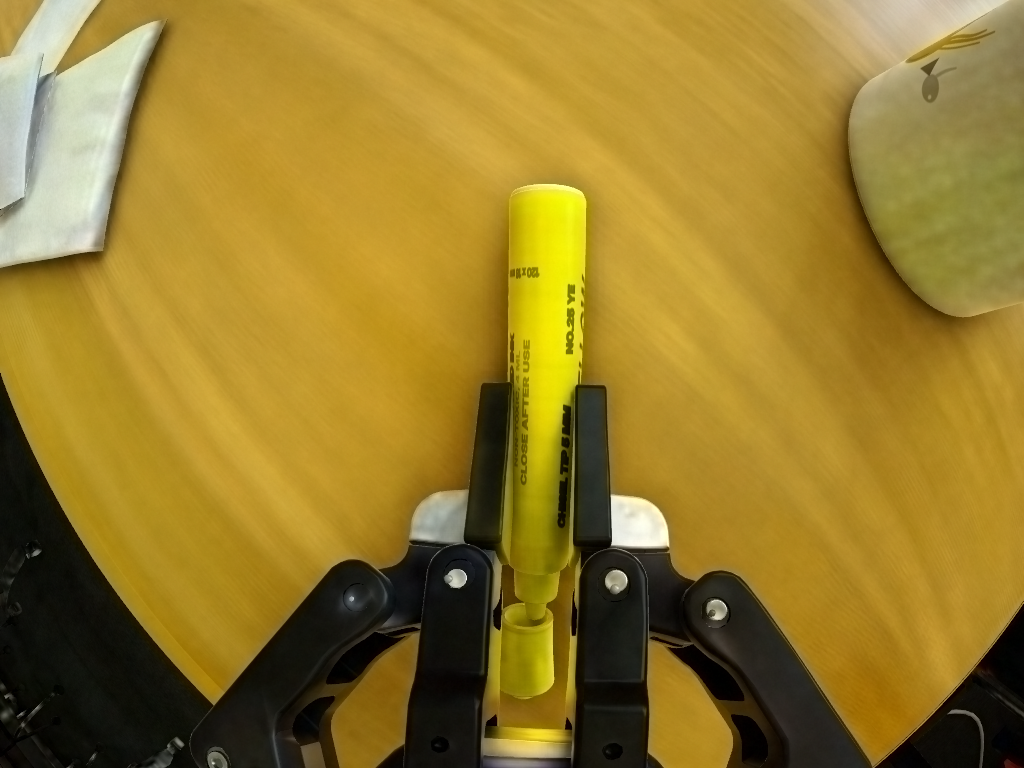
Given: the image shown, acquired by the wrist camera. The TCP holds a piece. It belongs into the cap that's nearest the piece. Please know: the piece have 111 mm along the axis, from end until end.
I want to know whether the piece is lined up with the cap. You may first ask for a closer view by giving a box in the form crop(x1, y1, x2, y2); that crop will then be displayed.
crop(420, 530, 590, 700)
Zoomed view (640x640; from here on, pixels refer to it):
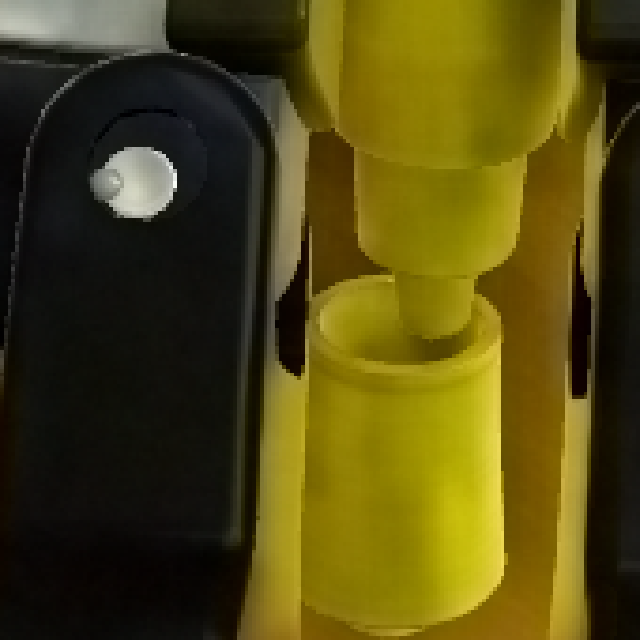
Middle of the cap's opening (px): (401, 321)
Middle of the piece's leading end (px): (431, 339)
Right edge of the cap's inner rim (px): (483, 324)
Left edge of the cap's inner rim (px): (319, 317)
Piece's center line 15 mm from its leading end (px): (440, 168)
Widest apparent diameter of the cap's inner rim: 163 px
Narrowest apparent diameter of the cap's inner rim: 83 px
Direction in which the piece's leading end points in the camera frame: [-0.02, 0.99, 0.11]
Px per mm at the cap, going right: 13.2
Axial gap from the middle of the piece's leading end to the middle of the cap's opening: 1.7 mm
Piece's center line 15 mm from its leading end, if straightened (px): (440, 163)
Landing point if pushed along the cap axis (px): (430, 358)
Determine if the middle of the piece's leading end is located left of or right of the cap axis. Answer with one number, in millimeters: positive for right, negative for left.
2.3
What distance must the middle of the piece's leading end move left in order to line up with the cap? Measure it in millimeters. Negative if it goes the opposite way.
2.3
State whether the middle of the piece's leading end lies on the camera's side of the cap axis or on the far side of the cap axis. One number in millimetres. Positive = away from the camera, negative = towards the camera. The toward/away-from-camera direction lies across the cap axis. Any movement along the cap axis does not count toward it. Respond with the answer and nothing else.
-5.2
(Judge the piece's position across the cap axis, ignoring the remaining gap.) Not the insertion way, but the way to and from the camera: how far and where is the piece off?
5.2 mm too close to the camera
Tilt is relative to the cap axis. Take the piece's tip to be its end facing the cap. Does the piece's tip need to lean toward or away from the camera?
It needs to lean toward the camera.
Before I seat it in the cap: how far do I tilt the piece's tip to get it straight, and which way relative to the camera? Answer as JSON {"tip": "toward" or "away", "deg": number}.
{"tip": "toward", "deg": 2.7}
